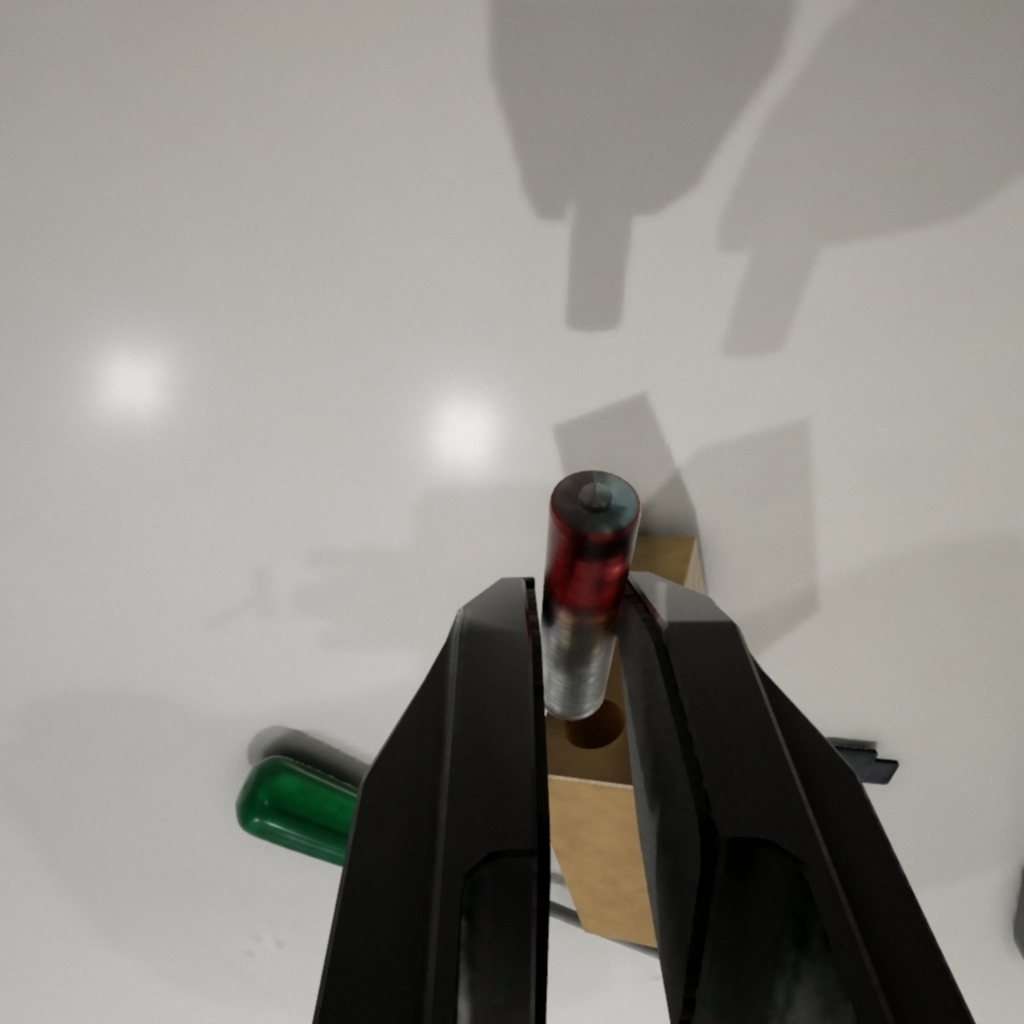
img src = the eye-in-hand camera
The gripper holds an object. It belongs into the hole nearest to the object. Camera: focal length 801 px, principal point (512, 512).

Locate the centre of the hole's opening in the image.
(593, 723)

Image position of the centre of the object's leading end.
(570, 691)

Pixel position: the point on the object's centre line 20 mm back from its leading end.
(579, 618)

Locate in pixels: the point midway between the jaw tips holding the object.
(578, 596)

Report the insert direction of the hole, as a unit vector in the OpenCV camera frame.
[0.25, 0.80, 0.54]

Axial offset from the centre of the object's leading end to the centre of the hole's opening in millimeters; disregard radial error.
17.7 mm

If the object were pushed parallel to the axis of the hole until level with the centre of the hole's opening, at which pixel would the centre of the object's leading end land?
(592, 765)

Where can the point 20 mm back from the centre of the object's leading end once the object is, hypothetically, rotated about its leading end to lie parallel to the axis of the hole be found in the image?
(540, 593)

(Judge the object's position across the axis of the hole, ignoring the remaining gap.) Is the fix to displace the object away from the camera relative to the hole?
Yes

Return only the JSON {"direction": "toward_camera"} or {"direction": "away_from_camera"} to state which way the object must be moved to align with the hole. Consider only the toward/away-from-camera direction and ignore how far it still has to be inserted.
{"direction": "away_from_camera"}

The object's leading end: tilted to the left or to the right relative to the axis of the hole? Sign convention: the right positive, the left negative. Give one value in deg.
-12

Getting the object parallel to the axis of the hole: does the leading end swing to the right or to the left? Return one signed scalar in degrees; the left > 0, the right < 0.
-12

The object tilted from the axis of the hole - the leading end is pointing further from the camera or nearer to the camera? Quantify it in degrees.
17° further

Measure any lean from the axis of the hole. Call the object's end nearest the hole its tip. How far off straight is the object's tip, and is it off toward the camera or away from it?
17°, away from the camera
